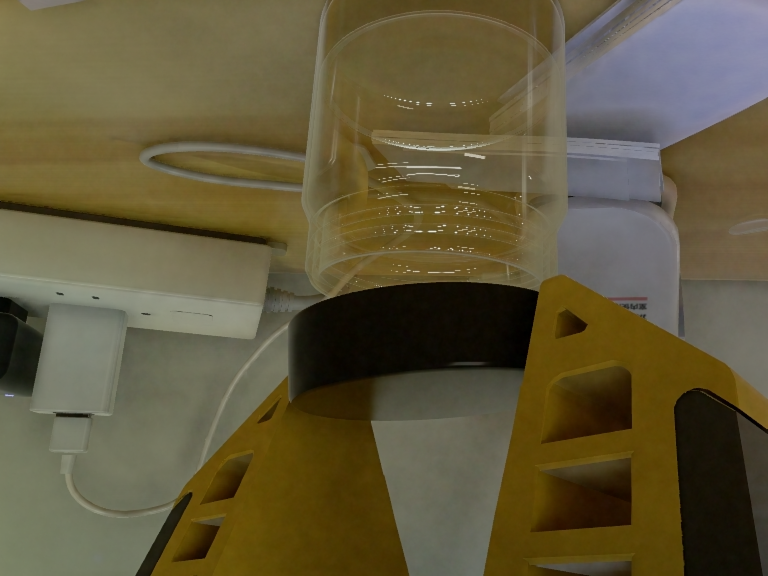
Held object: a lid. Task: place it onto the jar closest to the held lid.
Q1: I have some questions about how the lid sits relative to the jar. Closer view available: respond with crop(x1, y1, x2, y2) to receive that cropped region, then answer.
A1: crop(190, 60, 660, 530)
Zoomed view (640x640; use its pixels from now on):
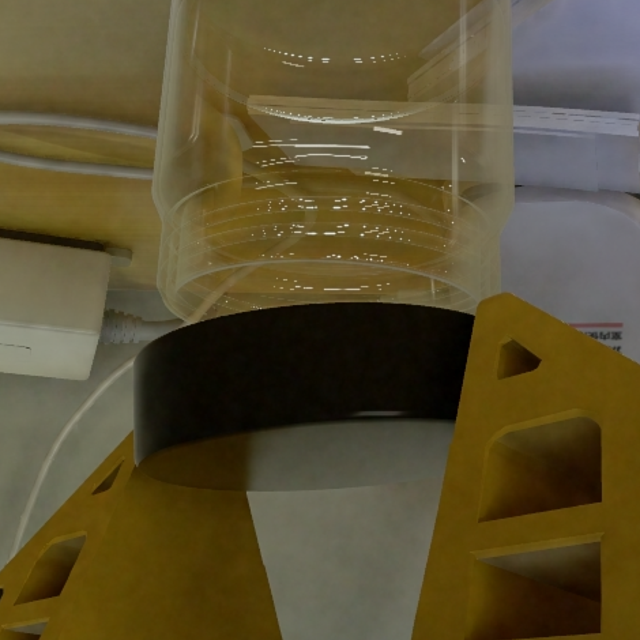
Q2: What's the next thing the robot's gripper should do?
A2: Tilt the lid's back end 7 degrees left and 3 degrees away from the camera, pivoting on its leading end. Then push it straight on.
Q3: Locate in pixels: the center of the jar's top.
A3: (325, 311)
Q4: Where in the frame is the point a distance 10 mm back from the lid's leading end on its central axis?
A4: (328, 433)
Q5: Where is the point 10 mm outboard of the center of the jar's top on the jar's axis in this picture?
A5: (321, 385)
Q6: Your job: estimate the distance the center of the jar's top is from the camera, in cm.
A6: 11.7 cm
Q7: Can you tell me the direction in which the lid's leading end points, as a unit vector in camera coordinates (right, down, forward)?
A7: [-0.06, -0.94, 0.34]
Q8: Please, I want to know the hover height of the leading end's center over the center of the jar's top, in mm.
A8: 6.5 mm
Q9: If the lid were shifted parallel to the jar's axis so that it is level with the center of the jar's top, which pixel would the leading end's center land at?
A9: (324, 311)
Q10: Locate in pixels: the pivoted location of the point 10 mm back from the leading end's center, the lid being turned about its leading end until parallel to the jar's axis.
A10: (319, 434)
